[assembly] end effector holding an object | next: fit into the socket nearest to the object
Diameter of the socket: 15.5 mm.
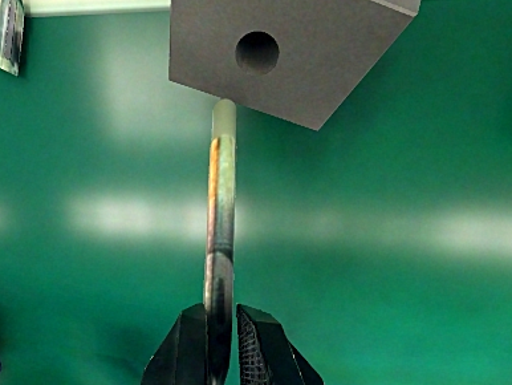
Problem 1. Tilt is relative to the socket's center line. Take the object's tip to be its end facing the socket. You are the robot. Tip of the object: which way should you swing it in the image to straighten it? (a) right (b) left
a

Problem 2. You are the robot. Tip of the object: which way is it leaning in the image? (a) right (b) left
b

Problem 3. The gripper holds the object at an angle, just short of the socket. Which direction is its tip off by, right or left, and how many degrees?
Left, 11.5 degrees

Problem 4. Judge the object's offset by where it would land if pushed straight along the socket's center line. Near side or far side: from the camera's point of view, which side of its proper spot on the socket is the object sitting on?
Far side

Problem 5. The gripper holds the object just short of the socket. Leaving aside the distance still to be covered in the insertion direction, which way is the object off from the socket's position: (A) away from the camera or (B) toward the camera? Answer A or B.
A

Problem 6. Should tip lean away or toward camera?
toward

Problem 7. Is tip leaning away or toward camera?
away

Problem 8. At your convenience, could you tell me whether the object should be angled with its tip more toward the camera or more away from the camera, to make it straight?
Toward

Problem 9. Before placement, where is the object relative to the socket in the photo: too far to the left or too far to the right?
It's too far to the left.
